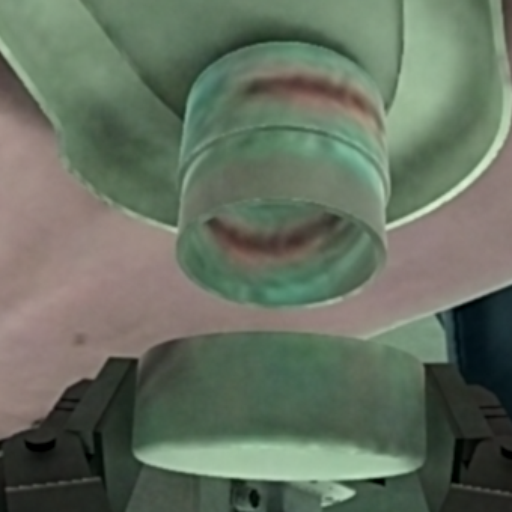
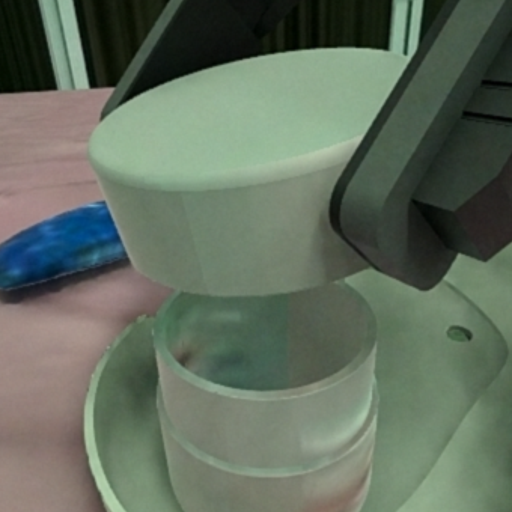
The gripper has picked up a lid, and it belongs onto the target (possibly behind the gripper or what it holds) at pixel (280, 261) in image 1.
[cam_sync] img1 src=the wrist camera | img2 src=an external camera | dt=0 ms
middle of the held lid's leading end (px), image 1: (281, 370)
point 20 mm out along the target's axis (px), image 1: (278, 346)
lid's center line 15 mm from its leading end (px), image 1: (279, 446)
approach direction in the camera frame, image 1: [0.02, -0.84, 0.55]
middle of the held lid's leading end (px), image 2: (267, 198)
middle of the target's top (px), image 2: (262, 316)
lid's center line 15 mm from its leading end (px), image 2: (254, 120)
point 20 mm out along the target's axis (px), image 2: (258, 229)
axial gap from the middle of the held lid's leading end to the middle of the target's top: 26 mm
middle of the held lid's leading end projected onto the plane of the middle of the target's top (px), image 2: (271, 314)
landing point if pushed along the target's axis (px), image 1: (284, 256)
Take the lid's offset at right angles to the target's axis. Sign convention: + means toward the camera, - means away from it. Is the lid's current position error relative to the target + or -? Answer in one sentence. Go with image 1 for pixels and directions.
The error is +.
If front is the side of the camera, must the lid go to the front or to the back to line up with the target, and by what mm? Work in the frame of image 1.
To the back, 2 mm.
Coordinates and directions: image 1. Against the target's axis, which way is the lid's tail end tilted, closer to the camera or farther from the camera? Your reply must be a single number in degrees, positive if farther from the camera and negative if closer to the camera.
9
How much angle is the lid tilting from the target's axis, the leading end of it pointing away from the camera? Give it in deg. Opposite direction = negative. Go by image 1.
-9
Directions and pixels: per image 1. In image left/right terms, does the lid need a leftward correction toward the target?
Yes
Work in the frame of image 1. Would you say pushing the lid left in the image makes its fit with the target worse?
No
